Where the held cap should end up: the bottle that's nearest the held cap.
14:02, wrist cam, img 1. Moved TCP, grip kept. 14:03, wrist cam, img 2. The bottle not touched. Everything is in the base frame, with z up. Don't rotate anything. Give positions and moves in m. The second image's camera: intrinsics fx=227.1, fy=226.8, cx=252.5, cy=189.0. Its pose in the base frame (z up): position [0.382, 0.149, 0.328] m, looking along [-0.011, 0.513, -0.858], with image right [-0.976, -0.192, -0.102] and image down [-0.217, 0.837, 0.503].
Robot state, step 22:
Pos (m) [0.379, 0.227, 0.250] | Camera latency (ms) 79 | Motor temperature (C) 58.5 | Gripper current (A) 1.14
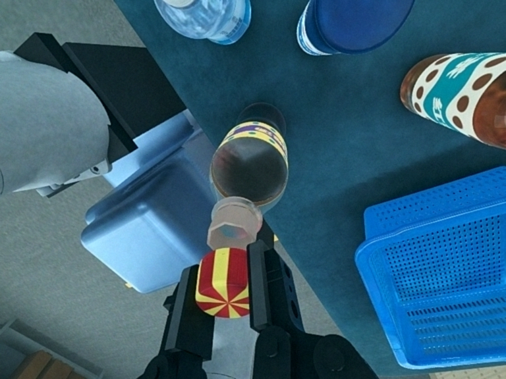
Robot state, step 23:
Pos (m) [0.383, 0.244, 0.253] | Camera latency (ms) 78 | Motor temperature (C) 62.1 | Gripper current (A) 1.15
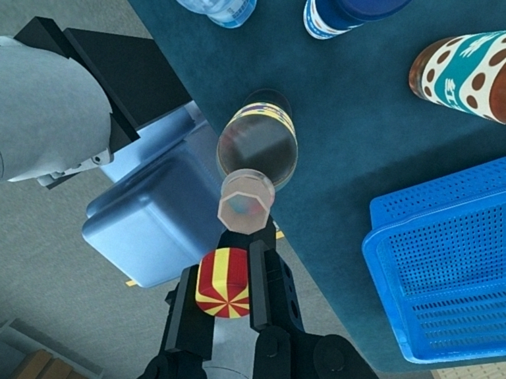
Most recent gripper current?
1.15 A

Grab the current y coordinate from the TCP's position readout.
0.244
